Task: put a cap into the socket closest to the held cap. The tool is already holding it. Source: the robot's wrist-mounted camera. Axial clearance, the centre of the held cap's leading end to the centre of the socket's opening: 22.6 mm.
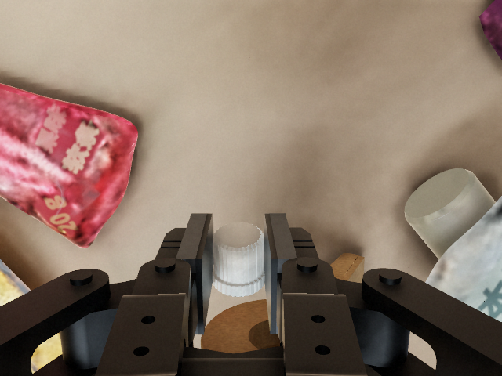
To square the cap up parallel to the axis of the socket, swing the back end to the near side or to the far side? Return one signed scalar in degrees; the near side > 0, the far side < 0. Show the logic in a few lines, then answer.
If it were straight, the cap would be seen about 65° from end-on
It's seen about 51° from end-on
Its back end leans 65 - 51 = 14° to the near side, so its leading end points to the far side
So: -14

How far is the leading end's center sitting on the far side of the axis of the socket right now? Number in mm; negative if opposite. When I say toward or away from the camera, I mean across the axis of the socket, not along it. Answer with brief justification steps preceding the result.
Leading end at (239, 279), socket at (280, 335)
Gap along the axis ≈ 22.6 mm
Pushed straight in, it lands at (239, 340)
Its miss has a component of 5.5 px to the near side
Scale that way ≈ 1.61 px/mm
Offset = 5.5 / 1.61 = 3.4 mm
So: -3.4
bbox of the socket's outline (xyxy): [248, 319, 311, 354]
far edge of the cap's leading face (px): (240, 262)
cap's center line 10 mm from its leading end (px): (239, 255)
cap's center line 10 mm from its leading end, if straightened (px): (238, 251)
